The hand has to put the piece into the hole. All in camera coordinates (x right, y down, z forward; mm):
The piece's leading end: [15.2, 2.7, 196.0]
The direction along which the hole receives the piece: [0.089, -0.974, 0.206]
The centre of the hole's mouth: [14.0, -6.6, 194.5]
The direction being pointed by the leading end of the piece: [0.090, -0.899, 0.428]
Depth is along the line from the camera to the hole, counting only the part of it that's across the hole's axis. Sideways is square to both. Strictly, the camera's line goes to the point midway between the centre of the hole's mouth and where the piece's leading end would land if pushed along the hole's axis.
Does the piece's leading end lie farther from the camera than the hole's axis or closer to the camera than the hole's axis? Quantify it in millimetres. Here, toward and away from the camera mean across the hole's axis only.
3.6 mm farther

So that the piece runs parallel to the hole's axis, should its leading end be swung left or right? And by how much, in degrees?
1° right

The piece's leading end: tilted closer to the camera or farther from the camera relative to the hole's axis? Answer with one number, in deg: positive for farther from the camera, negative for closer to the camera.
13

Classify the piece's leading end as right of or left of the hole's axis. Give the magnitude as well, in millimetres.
1.8 mm right
